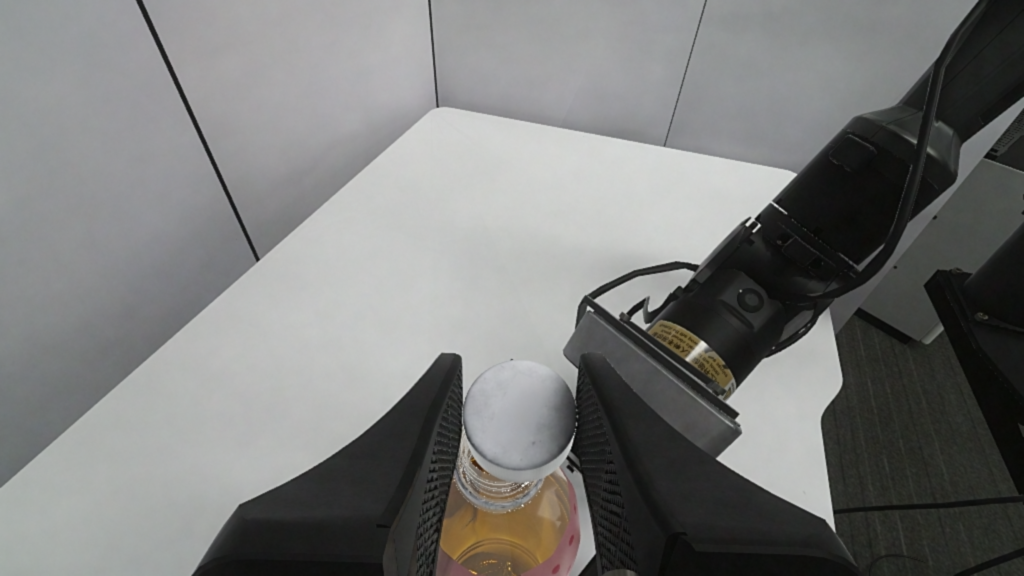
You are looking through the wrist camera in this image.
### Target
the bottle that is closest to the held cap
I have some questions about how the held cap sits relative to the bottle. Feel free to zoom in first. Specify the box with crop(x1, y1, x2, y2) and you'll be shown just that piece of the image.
crop(420, 340, 640, 560)
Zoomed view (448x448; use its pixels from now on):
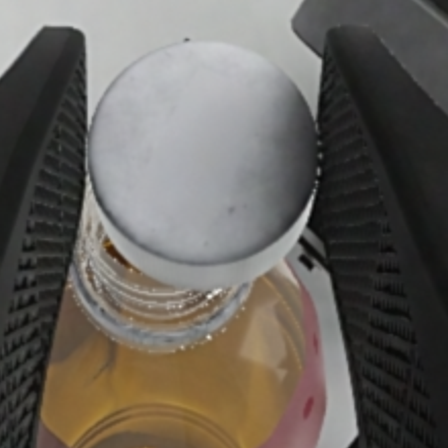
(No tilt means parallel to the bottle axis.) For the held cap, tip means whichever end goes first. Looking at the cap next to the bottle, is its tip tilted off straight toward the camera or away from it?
Its tip is tilted off away from the camera.
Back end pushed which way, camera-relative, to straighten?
Away from the camera.
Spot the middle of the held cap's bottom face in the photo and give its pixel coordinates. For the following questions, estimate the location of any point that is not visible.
[203, 176]
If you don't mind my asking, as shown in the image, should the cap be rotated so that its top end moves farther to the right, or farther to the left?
Its top end should move 2.7° farther to the right.
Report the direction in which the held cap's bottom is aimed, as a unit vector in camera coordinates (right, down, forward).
[0.02, 0.60, 0.80]
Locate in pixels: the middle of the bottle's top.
[162, 205]
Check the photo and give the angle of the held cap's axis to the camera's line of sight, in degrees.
20.2°
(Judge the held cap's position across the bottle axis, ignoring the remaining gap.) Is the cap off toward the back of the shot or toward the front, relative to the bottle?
Toward the front
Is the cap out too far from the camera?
No
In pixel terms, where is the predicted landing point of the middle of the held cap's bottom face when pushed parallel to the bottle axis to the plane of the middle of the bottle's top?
[199, 219]
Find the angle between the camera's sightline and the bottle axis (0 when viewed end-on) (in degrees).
27.7°
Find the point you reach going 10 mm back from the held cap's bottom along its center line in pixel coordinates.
[202, 148]
